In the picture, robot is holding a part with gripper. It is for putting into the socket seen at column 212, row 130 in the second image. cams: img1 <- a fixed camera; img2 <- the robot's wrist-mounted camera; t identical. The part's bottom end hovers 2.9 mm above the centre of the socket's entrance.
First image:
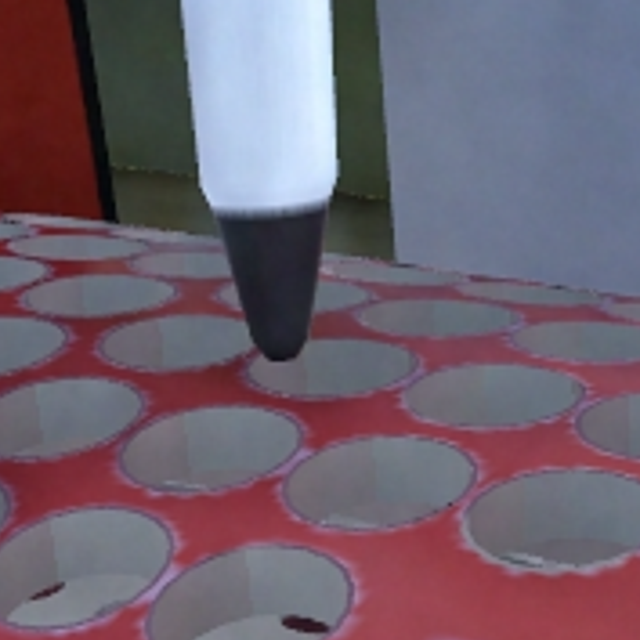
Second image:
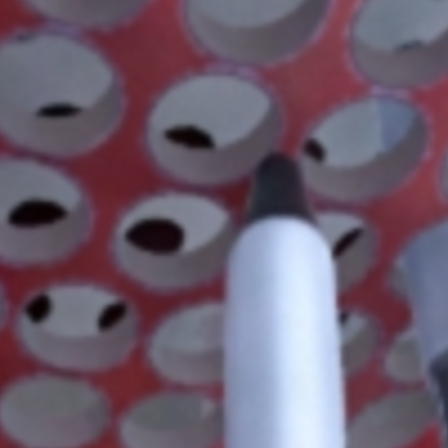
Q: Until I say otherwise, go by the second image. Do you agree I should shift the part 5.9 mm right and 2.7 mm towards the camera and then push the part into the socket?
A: Not yet. That move goes the wrong way. Swing the part's tail end 6.3° right, pivoting on its leading end. Shift the part 5.9 mm left and 2.7 mm towards the camera. Then slide it straight in.
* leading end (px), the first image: [282, 357]
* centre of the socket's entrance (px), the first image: [330, 367]
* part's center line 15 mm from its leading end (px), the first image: [267, 158]
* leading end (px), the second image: [277, 161]
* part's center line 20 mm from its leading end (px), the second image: [281, 317]
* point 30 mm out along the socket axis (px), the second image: [247, 362]
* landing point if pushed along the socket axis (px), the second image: [273, 141]
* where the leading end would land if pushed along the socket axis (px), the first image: [285, 393]
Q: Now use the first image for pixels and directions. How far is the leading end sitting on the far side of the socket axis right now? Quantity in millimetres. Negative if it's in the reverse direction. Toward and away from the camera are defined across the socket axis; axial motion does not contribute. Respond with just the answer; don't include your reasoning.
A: -5.3
